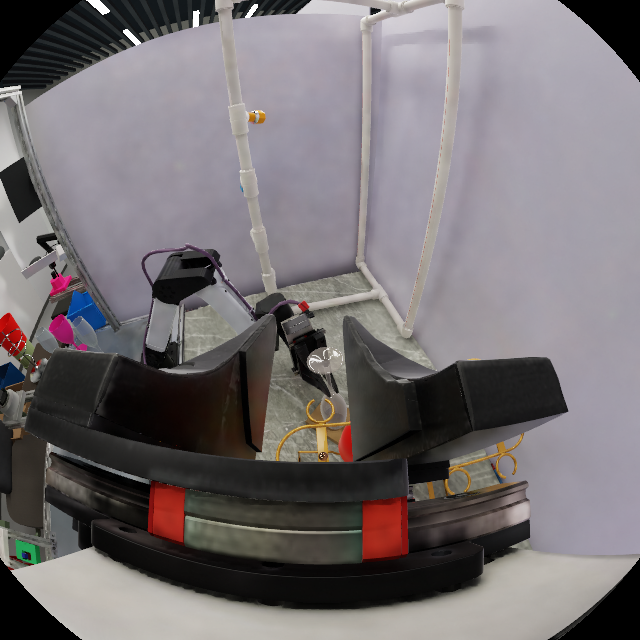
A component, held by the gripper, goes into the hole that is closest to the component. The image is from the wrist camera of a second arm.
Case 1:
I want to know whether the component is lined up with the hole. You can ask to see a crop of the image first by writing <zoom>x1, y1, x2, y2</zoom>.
<zoom>280, 340, 380, 440</zoom>
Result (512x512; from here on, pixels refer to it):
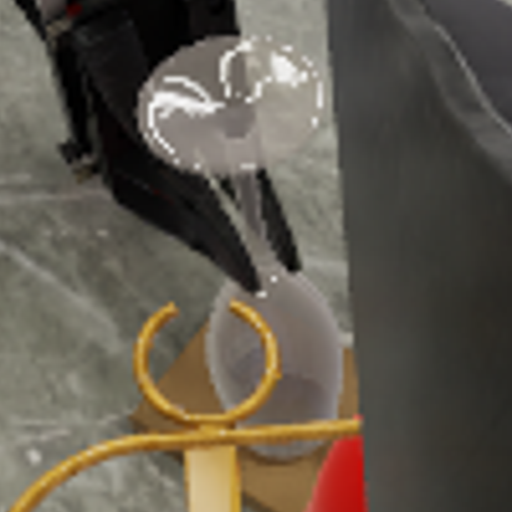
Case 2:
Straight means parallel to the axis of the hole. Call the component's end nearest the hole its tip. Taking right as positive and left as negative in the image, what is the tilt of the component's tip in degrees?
8°
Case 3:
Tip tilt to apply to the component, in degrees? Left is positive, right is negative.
+8°
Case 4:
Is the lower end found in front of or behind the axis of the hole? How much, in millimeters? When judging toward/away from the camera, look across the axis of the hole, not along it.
Can't tell exactly from this view: somewhere between 9 mm in front and 3 mm behind. A closer look or another angle would help.
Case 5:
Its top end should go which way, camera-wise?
Toward the camera.
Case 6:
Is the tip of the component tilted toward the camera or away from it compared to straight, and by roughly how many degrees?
Toward the camera, 8°
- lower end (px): (285, 414)
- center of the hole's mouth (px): (276, 414)
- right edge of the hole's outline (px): (332, 419)
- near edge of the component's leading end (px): (279, 459)
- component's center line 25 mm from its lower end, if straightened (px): (288, 394)
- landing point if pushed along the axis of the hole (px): (285, 419)
